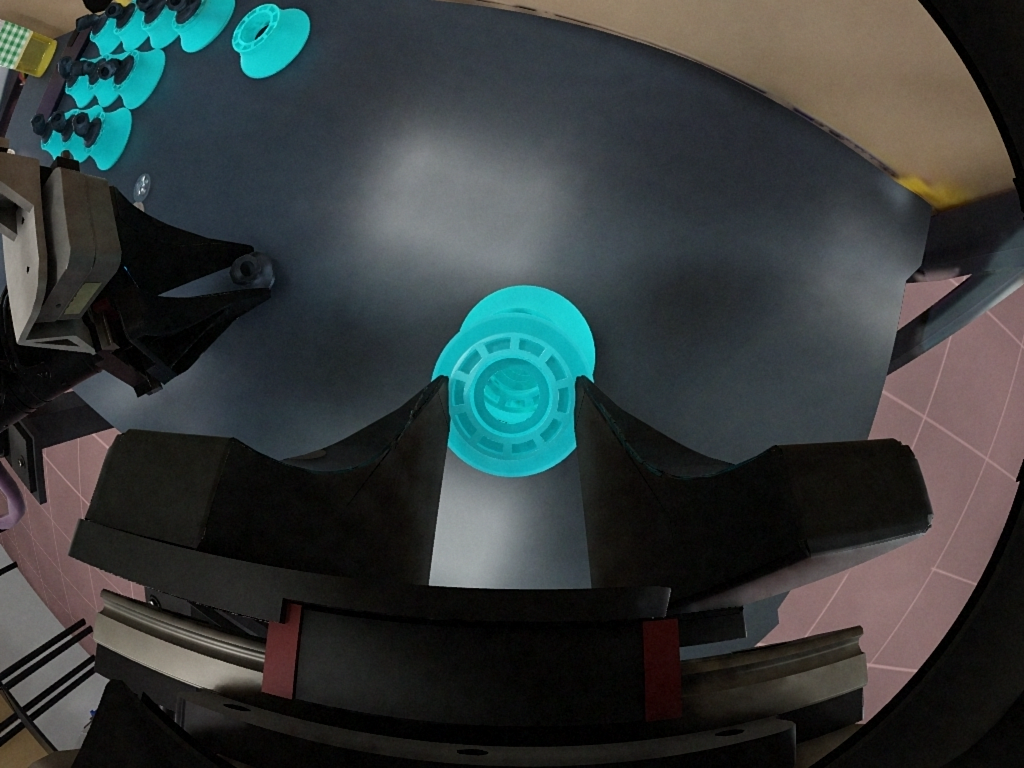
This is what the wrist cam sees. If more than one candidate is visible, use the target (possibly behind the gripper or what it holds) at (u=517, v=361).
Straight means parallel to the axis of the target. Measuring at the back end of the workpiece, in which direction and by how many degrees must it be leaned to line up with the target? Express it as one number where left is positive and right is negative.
+7°

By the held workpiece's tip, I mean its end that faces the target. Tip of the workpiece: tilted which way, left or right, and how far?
7° to the left

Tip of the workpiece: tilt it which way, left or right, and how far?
7° to the right

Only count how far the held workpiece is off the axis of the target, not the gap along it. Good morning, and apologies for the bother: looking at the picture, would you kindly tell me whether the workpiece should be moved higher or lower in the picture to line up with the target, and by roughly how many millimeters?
Higher, by 12.2 mm

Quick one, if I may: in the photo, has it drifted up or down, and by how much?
Down, 12.2 mm

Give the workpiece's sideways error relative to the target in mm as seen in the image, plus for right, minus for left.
-1.2 mm

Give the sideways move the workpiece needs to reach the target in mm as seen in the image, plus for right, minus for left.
+1.2 mm

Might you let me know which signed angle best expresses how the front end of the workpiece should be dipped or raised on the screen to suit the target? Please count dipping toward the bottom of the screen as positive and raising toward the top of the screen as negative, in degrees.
-8°
